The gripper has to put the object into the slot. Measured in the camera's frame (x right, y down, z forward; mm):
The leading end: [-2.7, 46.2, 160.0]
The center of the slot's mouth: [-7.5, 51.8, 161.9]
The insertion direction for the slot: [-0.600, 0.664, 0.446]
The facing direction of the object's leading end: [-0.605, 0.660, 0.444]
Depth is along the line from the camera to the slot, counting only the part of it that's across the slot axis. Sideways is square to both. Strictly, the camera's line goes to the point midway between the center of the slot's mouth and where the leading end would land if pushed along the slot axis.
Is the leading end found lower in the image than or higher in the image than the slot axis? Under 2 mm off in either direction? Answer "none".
none

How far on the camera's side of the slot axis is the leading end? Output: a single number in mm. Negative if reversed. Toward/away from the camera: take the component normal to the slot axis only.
-1.5

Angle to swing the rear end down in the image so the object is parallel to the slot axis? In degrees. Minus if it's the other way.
0

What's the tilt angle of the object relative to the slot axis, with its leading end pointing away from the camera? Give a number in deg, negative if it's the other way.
0
